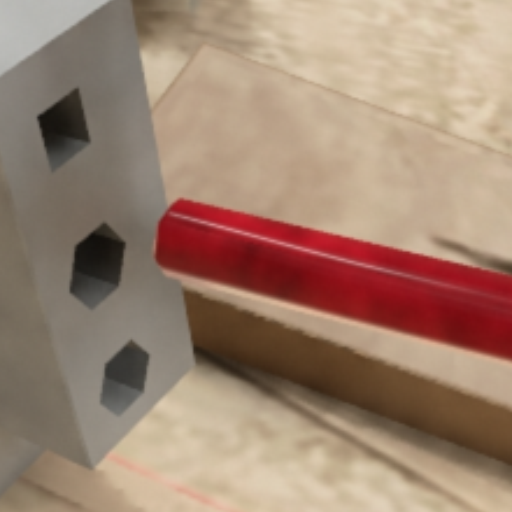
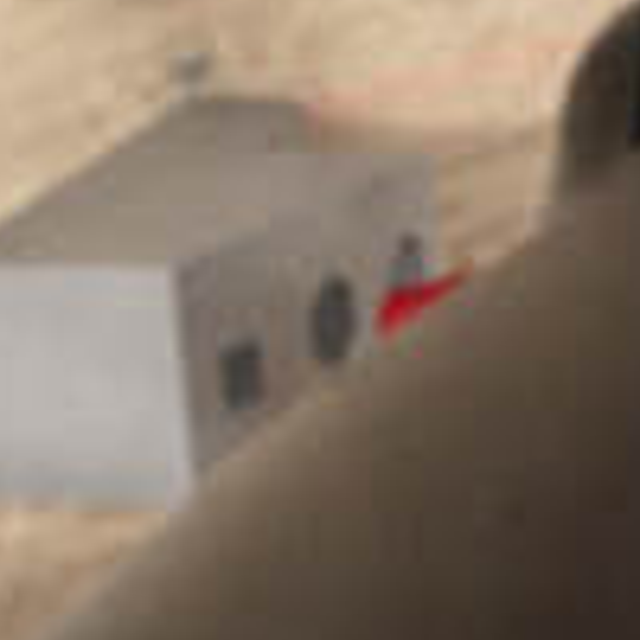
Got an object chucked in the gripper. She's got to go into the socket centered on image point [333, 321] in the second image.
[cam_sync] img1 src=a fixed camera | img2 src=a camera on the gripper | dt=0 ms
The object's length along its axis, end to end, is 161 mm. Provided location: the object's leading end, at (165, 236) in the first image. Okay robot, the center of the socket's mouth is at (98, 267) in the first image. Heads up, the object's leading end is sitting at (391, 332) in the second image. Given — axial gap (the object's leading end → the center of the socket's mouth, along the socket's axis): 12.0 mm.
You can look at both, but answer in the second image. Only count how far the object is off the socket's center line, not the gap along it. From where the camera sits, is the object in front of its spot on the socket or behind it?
in front
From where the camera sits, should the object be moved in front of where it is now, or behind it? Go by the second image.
behind
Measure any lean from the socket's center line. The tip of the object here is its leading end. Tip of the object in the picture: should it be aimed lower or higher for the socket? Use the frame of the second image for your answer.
higher
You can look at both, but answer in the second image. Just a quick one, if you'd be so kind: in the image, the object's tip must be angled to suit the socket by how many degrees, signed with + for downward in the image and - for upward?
-14°
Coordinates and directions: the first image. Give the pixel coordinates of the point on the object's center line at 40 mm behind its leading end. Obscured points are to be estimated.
(492, 318)
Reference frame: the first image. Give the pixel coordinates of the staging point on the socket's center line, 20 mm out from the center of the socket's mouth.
(219, 307)
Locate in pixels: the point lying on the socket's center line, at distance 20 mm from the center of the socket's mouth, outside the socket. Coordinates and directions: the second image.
(480, 323)
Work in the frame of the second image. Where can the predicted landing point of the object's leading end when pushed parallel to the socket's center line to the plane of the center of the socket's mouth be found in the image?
(300, 331)
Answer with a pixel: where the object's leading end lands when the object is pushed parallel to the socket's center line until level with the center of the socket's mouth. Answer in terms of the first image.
(92, 214)
